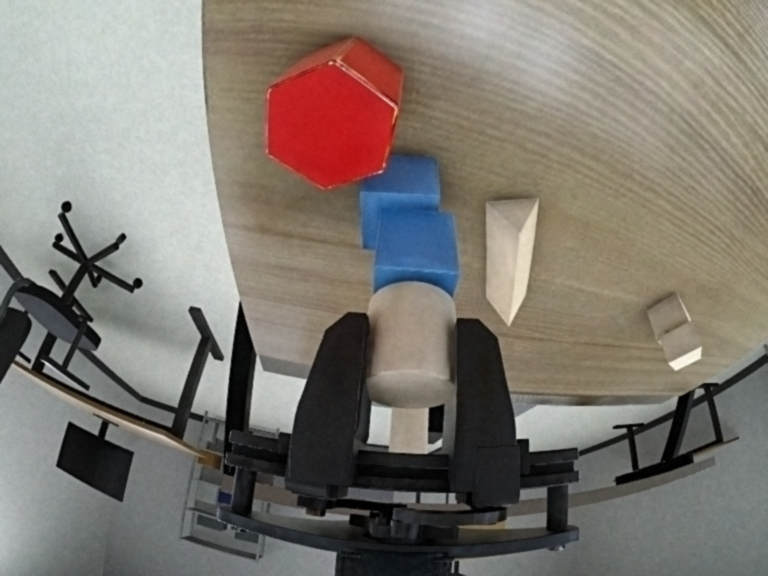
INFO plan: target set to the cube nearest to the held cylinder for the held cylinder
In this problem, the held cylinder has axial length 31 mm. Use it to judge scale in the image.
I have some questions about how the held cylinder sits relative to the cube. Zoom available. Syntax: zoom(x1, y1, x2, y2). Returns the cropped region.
zoom(330, 220, 520, 410)
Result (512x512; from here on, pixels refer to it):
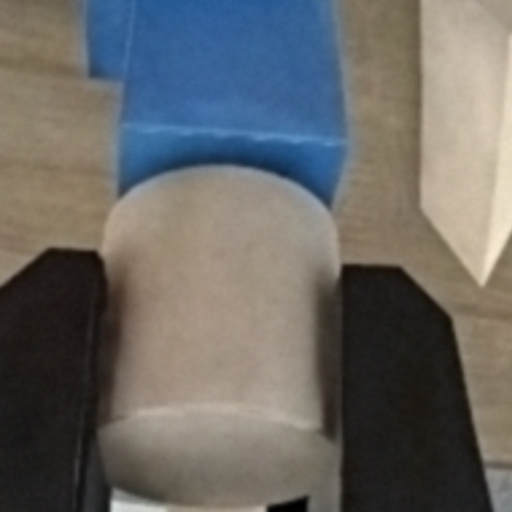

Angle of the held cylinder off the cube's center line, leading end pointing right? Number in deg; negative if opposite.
+0.2

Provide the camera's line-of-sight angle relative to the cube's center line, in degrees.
53.5 degrees

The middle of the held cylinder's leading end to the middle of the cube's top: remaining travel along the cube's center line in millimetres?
3 mm

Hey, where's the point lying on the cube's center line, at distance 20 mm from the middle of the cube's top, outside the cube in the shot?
[219, 350]

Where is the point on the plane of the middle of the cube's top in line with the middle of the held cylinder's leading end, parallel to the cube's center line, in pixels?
[221, 217]

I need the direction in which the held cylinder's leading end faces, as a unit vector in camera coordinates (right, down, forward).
[0.08, -0.77, 0.64]

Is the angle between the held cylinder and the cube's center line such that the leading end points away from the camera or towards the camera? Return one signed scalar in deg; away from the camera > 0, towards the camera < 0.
+1.9

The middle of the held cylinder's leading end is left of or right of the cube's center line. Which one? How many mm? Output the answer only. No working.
0 mm

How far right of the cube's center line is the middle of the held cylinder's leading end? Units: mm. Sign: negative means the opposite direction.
0

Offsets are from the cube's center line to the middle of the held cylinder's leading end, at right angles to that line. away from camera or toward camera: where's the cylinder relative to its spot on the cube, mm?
away from camera, 2 mm

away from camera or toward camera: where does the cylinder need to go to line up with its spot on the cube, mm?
toward camera, 2 mm

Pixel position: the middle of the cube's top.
[223, 208]

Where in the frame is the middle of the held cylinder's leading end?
[221, 237]

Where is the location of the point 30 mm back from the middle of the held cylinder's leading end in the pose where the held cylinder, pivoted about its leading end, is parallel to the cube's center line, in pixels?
[212, 464]

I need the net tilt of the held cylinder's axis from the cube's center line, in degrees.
1.9 degrees
